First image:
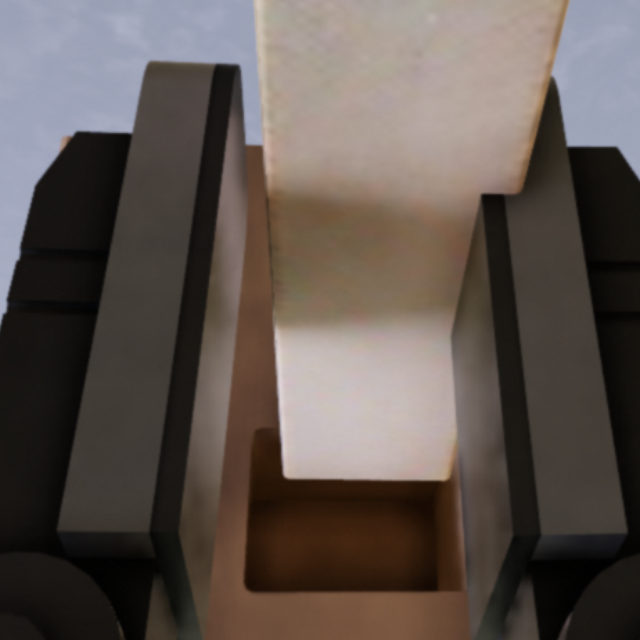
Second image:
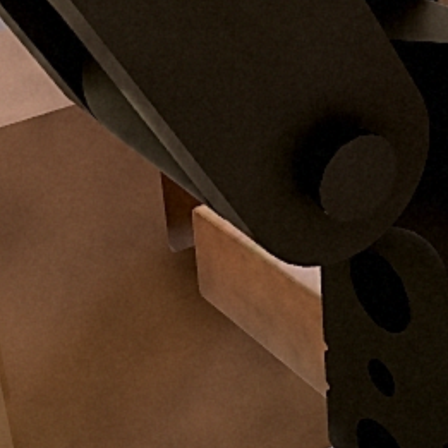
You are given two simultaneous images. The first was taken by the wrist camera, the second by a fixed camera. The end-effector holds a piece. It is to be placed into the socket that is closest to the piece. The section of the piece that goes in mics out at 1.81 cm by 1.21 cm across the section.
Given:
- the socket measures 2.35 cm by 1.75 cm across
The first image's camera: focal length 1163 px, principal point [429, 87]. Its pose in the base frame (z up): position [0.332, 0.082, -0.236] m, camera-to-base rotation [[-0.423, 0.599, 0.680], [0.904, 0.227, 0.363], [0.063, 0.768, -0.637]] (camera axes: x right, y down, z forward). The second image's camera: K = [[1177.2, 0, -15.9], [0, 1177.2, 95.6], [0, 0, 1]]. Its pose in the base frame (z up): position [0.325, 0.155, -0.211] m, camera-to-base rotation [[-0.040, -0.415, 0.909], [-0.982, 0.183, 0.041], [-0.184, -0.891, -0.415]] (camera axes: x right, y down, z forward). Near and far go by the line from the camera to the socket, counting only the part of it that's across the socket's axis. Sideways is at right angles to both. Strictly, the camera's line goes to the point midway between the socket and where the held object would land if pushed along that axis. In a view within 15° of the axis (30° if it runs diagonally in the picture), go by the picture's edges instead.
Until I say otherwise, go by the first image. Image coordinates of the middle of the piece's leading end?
[367, 428]

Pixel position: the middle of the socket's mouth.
[358, 506]

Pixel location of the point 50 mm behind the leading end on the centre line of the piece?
[393, 171]

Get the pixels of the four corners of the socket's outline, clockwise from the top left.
[252, 427], [461, 430], [471, 591], [243, 592]

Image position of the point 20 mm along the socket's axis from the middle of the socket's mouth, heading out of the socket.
[377, 429]

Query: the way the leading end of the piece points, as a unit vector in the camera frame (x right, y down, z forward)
[-0.08, 0.62, 0.78]

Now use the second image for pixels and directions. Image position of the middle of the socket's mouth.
[250, 161]

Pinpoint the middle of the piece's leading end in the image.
[258, 228]

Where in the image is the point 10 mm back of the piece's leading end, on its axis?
[309, 264]

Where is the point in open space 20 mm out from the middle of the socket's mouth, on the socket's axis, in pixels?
[352, 236]

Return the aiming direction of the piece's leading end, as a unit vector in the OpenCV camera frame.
[-0.38, -0.31, 0.87]

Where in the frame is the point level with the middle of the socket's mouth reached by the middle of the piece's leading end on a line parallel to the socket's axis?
[249, 220]

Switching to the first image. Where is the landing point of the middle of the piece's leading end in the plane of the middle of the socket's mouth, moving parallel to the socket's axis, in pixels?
[366, 435]

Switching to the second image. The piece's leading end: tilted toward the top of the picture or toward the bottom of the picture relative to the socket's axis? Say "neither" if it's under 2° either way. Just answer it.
Down

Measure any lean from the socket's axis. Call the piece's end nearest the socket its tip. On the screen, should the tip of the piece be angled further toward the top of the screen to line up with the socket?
Yes

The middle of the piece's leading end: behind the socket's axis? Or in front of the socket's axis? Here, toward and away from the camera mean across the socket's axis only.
Behind

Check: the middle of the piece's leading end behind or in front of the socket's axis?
Behind

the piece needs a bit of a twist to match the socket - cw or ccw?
ccw

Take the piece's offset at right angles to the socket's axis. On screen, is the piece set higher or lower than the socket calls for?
lower

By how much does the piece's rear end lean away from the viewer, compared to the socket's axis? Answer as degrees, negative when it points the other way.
+1.1

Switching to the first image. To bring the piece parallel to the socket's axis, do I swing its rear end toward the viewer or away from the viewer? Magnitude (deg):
Away, 2.0°
